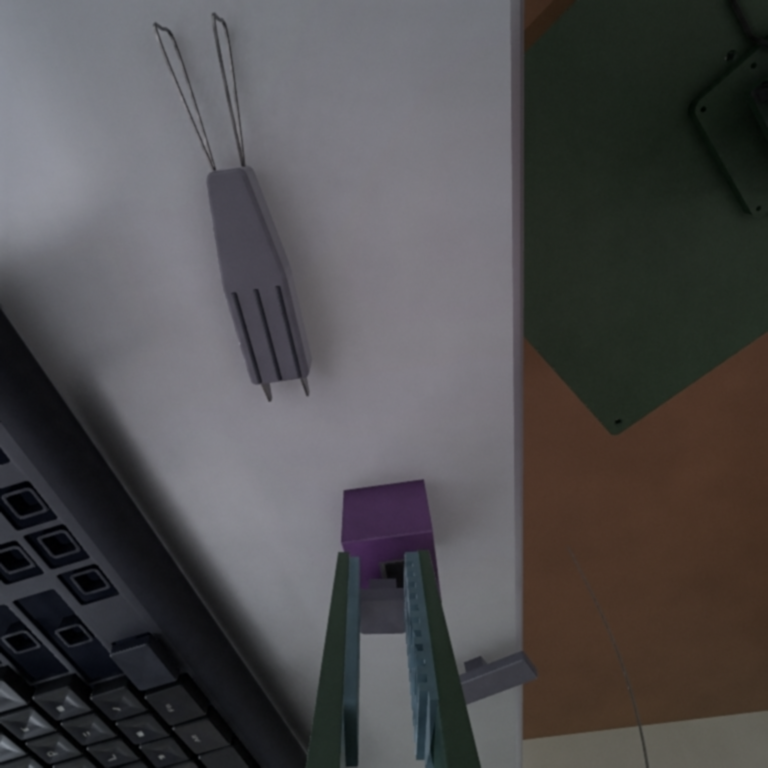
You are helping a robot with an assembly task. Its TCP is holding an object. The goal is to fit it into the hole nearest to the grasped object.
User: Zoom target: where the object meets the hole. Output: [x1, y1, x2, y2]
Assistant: [310, 500, 470, 660]
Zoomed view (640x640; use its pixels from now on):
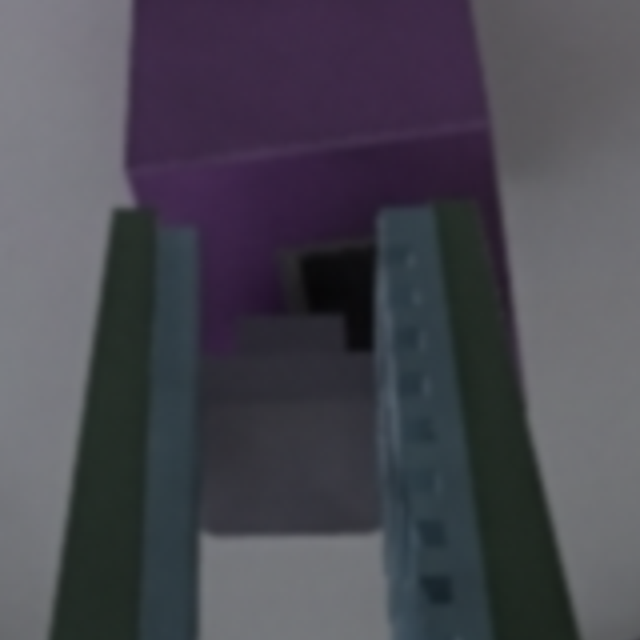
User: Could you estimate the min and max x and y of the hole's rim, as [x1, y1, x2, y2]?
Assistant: [288, 235, 467, 368]
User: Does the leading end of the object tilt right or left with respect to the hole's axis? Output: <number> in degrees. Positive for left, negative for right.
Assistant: 0
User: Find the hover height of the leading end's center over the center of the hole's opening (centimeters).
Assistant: 0.23
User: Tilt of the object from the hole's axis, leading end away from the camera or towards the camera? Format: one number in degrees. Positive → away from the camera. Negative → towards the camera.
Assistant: 2
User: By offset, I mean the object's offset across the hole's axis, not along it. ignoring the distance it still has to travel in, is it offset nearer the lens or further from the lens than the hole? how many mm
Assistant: further from the lens, 2.6 mm
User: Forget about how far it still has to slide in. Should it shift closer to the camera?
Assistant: Yes
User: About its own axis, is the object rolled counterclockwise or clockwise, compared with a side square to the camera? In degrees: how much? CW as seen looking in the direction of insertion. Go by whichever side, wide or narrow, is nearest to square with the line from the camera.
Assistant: 2° clockwise
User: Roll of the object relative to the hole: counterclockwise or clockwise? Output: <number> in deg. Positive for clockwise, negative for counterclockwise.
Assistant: 9
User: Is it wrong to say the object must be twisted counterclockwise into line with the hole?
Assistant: No
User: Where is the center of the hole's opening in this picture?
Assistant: (379, 303)
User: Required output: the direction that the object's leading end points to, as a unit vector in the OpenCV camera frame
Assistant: [-0.03, -0.44, 0.90]
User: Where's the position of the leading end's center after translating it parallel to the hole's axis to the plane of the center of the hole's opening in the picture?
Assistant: (288, 331)
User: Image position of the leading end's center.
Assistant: (289, 354)
